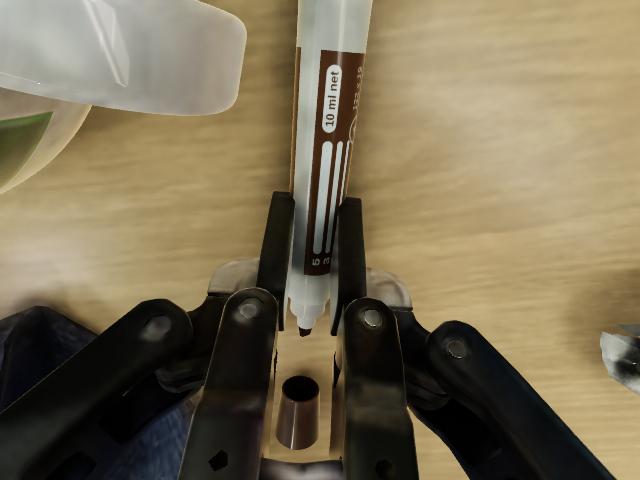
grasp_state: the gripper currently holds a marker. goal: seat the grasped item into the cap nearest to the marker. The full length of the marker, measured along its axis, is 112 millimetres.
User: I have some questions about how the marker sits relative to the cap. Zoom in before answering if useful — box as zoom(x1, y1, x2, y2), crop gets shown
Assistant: zoom(200, 240, 380, 420)
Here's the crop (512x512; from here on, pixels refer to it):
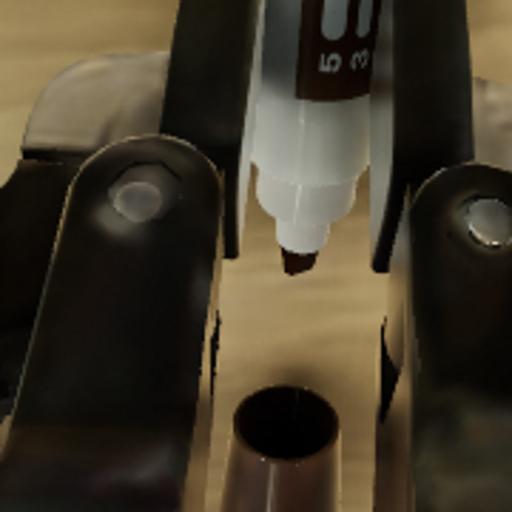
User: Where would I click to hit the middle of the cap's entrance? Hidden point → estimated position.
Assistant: [286, 421]
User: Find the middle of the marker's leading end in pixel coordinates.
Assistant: [300, 274]
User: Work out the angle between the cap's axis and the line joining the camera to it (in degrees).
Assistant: 47 deg
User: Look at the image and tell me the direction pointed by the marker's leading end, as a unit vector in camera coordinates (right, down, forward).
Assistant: [-0.09, 0.88, 0.46]
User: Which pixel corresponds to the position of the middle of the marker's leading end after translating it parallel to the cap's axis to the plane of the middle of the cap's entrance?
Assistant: [288, 424]
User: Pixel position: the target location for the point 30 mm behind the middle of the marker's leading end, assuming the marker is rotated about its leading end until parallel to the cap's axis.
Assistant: [317, 70]
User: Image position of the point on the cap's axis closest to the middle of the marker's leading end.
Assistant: [298, 271]
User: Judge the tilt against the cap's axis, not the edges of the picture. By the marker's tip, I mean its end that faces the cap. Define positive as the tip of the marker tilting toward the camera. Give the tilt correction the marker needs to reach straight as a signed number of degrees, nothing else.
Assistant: 6
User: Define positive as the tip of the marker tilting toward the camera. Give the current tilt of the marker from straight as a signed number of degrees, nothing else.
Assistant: -6
